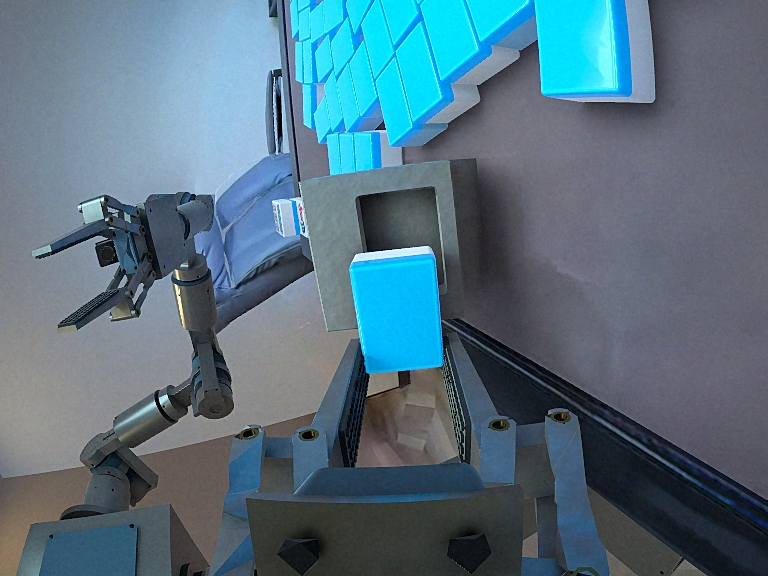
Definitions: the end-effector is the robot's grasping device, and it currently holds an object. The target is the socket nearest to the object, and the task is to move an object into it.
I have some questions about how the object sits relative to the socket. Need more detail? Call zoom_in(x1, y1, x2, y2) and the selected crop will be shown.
zoom_in(210, 100, 600, 490)
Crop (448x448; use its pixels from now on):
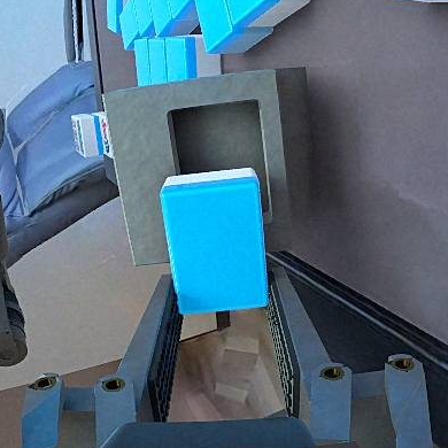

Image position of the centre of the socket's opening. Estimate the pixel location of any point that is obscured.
[221, 167]

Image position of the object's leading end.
[216, 231]

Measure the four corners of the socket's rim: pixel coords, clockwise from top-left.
[165, 110], [260, 98], [273, 223], [185, 232]

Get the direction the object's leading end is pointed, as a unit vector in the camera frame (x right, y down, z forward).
[0.03, -0.29, 0.96]

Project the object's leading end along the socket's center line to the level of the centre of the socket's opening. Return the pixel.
[216, 229]

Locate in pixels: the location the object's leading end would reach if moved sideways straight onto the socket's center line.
[221, 169]

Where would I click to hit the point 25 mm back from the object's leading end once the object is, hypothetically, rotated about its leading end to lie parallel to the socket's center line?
[215, 254]

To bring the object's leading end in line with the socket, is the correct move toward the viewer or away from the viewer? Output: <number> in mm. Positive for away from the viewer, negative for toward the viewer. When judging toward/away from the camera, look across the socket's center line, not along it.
-26.7

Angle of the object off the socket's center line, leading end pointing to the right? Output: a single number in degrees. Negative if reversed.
-1

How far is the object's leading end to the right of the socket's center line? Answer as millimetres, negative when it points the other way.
-0.3

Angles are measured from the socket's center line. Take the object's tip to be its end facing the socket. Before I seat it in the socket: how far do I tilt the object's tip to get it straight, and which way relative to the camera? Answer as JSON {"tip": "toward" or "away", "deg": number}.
{"tip": "toward", "deg": 2}

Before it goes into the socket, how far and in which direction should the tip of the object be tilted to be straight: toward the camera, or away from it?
2° toward the camera
